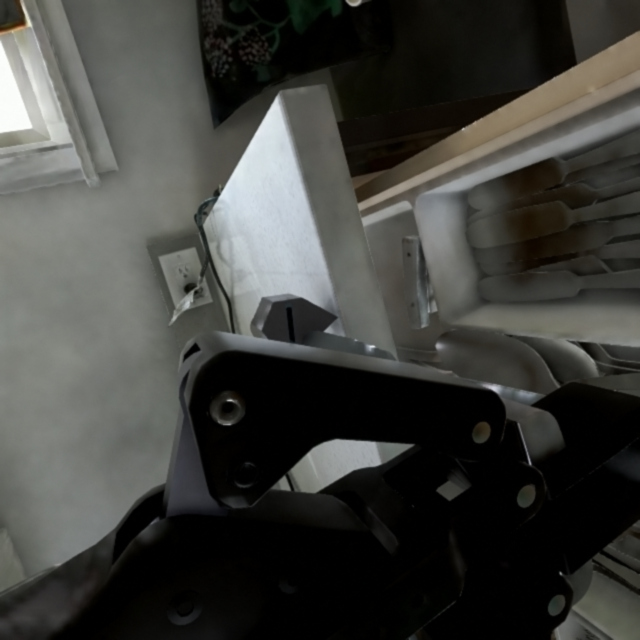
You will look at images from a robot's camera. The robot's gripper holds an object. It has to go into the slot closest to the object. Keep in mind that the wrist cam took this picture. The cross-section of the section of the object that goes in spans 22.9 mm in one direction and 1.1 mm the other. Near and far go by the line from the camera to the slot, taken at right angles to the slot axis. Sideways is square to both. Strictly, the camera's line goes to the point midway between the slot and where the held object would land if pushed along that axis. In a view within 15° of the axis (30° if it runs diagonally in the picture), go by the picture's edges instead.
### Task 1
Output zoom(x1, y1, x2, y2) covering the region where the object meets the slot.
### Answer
zoom(250, 290, 360, 400)
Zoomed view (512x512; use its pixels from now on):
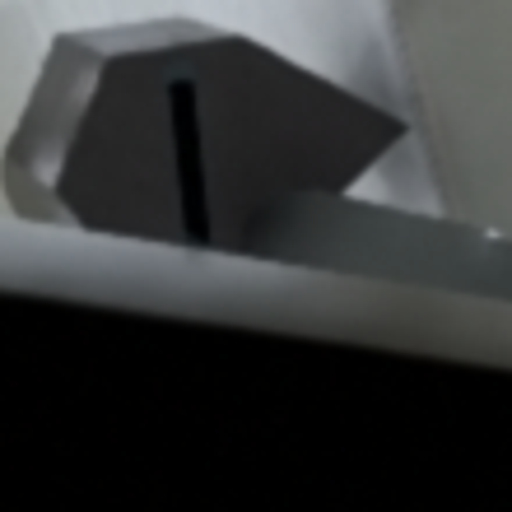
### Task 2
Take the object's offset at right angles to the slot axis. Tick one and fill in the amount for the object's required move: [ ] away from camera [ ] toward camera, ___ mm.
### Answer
Toward camera, 7.3 mm
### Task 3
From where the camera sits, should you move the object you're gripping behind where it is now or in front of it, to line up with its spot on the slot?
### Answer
In front
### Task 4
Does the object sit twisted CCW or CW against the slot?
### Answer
It sits twisted 11.5° CW.
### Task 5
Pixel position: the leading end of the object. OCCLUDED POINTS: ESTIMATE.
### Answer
(239, 254)
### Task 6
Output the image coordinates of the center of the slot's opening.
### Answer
(189, 165)
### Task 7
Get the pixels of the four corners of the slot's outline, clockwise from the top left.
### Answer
(168, 82), (193, 78), (211, 247), (186, 251)
